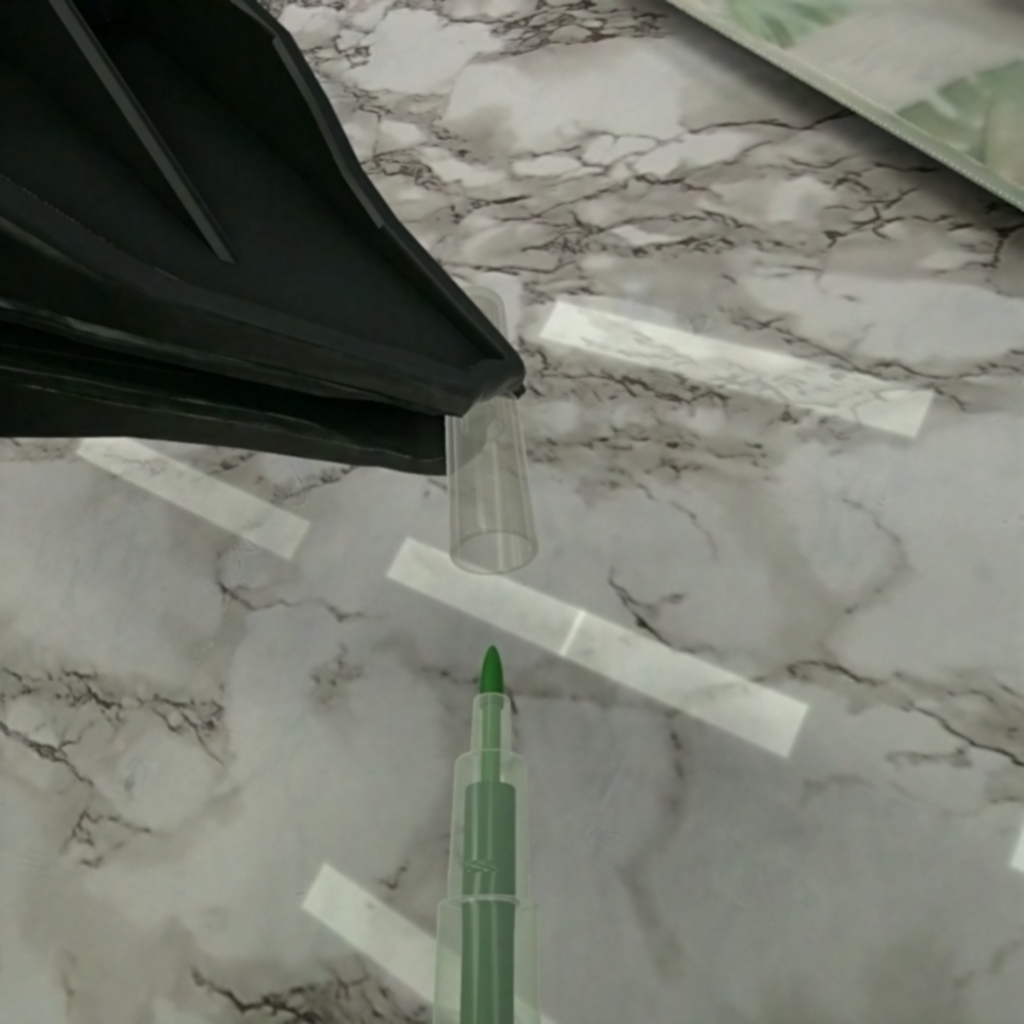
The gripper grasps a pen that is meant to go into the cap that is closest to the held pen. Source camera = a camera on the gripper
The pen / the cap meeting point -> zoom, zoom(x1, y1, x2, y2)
zoom(280, 470, 760, 950)
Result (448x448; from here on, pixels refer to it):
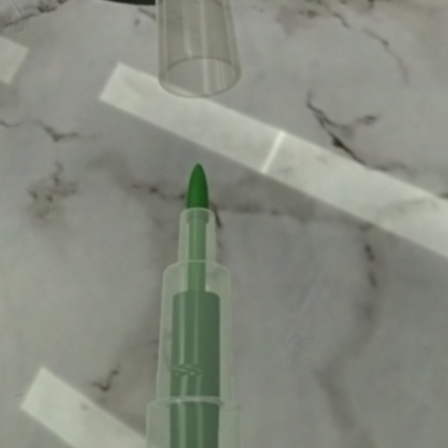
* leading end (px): (198, 163)
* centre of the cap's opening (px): (200, 77)
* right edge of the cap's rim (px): (234, 74)
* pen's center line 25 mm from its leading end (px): (195, 384)
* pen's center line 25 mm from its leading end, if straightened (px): (216, 382)
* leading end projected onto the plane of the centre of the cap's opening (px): (192, 88)
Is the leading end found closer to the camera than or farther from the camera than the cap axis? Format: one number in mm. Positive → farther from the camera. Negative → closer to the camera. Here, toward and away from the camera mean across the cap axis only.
2.5
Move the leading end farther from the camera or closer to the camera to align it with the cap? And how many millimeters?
closer, 2.5 mm
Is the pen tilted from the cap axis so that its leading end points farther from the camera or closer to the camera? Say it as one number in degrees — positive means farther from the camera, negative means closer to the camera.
-1
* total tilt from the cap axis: 5 degrees
